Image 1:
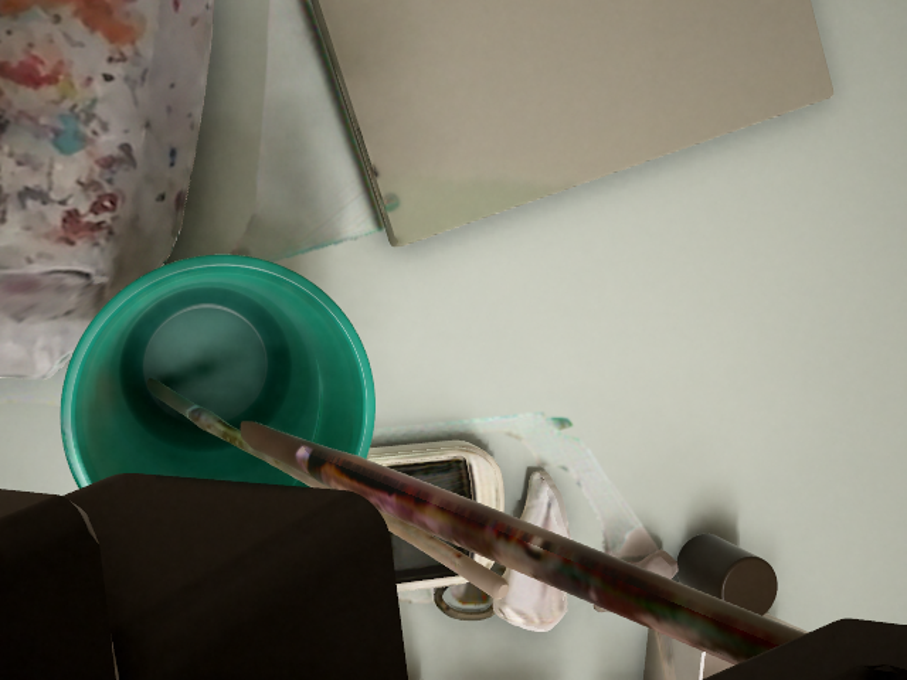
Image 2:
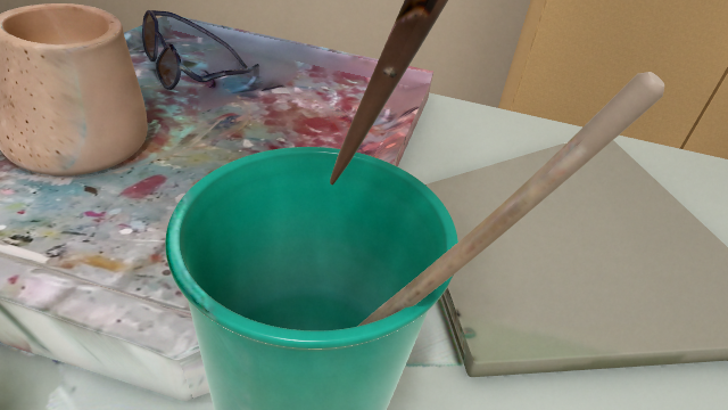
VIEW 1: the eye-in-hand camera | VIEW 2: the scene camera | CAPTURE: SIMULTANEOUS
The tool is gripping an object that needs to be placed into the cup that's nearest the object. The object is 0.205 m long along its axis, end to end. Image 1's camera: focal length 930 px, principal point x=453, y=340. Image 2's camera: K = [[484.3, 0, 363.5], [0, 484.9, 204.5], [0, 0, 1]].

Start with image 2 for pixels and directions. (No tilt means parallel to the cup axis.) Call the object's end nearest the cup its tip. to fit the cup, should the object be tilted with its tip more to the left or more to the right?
right

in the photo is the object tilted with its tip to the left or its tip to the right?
left

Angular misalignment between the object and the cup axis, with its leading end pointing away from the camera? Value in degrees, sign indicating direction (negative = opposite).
+5

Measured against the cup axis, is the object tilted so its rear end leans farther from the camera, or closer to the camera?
Closer

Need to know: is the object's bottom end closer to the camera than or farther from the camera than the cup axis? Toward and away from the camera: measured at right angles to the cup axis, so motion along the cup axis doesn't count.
Closer

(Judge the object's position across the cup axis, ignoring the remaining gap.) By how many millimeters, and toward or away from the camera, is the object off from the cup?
3 mm toward the camera.

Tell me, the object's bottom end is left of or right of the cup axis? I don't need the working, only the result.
Right

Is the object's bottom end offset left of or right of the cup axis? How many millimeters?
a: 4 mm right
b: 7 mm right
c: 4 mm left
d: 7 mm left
a
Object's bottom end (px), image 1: x=243, y=431
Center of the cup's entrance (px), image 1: x=224, y=412
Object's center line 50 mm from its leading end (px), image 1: x=330, y=467
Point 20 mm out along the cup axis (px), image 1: x=227, y=424
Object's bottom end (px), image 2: x=333, y=179
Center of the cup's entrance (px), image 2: x=317, y=221
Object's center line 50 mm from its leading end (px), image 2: x=419, y=11
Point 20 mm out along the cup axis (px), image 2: x=321, y=165
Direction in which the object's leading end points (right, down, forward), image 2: [-0.41, 0.68, 0.61]
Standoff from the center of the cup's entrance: 18 mm
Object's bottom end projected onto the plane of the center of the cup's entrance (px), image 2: x=328, y=228
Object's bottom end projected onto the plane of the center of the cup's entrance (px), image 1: x=239, y=420

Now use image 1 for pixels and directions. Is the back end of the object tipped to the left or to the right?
right

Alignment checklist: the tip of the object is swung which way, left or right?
left
